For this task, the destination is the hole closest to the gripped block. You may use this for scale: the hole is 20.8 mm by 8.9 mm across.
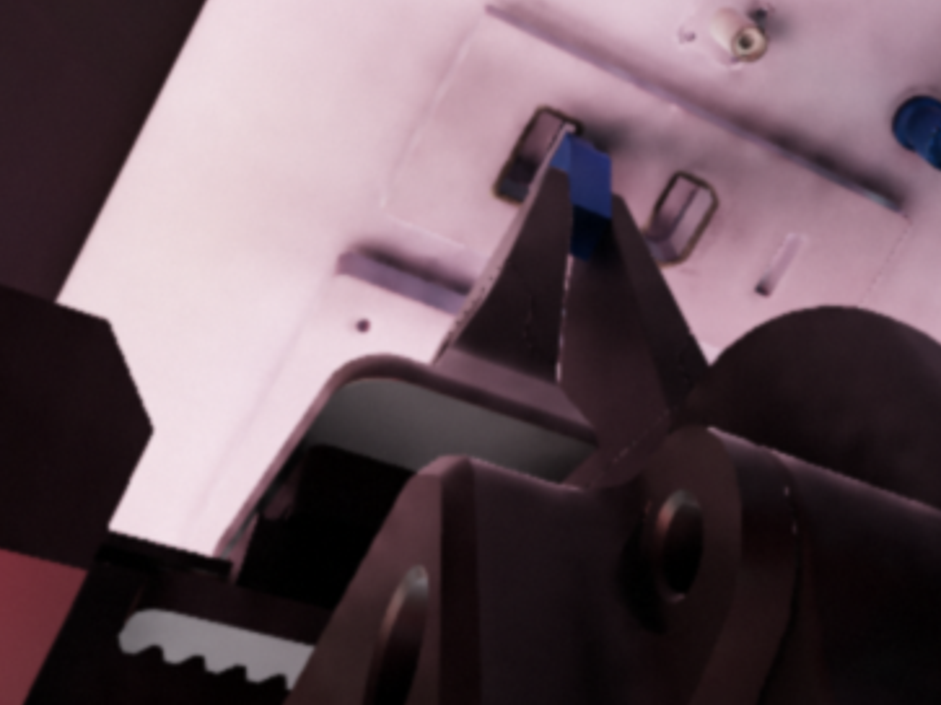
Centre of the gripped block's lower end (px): [559, 172]
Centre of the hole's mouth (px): [537, 159]
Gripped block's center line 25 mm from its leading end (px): [578, 228]
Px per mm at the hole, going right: 4.6
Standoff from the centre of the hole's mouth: 0.8 mm
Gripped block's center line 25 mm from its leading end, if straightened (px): [577, 230]
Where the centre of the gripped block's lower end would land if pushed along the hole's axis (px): [559, 170]
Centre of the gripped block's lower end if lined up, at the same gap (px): [537, 160]
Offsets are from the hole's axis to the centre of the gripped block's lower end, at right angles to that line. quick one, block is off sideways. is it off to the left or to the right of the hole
to the right
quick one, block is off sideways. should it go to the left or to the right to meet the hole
to the left
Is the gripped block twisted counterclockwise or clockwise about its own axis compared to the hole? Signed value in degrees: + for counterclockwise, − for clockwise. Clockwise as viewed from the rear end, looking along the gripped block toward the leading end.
1
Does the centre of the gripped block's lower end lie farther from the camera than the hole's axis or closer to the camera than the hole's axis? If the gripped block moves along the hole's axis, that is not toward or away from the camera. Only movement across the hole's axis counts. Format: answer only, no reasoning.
Farther
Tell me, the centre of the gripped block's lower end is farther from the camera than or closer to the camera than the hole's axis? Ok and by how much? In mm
Farther, 4.1 mm
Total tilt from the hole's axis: 1°
